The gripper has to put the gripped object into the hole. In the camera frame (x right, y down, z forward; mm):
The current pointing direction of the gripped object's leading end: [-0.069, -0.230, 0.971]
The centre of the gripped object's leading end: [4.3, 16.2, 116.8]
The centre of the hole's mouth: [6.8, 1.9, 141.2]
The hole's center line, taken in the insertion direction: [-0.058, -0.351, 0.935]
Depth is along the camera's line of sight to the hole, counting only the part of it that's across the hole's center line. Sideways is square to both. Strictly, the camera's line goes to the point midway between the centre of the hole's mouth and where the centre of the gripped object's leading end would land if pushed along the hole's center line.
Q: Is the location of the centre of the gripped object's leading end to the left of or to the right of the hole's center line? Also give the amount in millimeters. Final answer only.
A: 5.1 mm left

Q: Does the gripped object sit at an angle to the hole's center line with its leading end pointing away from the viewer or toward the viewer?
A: Away

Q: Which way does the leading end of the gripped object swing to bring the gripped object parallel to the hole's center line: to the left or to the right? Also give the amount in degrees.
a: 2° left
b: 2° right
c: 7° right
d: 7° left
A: b

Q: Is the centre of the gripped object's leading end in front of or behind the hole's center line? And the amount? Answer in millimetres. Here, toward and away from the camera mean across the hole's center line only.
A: 3.8 mm behind
